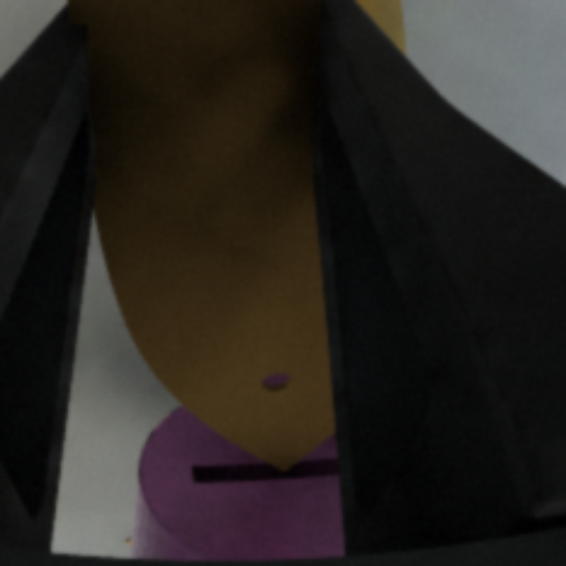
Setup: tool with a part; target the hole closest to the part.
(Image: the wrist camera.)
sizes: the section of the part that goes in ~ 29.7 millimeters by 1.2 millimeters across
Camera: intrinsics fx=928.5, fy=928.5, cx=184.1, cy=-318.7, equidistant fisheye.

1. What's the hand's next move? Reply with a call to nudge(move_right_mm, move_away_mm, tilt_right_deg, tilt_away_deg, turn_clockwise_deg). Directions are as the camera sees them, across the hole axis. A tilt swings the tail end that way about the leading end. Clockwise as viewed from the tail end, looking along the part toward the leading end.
nudge(0.1, 2.9, 2, 11, 1)
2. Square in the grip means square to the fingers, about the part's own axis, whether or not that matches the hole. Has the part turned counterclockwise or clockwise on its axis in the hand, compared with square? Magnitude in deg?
7 degrees counterclockwise
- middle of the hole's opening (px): [283, 470]
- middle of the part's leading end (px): [283, 469]
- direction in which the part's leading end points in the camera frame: [0.00, 0.98, 0.18]
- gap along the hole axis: 3 mm
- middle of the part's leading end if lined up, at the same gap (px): [286, 459]
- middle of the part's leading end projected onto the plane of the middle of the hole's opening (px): [280, 480]
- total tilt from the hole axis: 11 degrees
